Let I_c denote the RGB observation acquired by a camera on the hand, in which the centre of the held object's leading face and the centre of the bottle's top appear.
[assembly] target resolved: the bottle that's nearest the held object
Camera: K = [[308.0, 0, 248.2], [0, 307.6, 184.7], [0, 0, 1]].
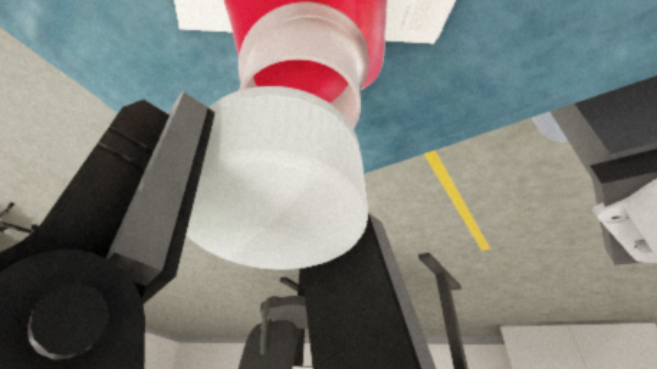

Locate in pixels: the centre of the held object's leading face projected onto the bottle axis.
(290, 163)

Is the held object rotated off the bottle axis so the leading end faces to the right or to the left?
Left

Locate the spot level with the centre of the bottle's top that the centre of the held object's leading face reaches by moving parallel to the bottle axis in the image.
(280, 111)

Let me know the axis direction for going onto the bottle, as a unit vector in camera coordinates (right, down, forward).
[0.17, -0.79, 0.59]

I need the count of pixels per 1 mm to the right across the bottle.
3.6

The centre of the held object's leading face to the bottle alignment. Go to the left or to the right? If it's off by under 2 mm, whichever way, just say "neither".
Right

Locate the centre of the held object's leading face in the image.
(272, 160)

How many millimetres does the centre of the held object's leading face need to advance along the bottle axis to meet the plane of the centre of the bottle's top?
18.6 mm

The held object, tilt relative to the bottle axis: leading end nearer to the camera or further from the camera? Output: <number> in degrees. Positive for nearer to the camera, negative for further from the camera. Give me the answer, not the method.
-4

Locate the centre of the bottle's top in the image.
(295, 113)

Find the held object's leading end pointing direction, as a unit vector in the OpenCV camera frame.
[0.13, -0.75, 0.64]

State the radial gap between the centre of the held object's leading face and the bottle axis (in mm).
4.4 mm
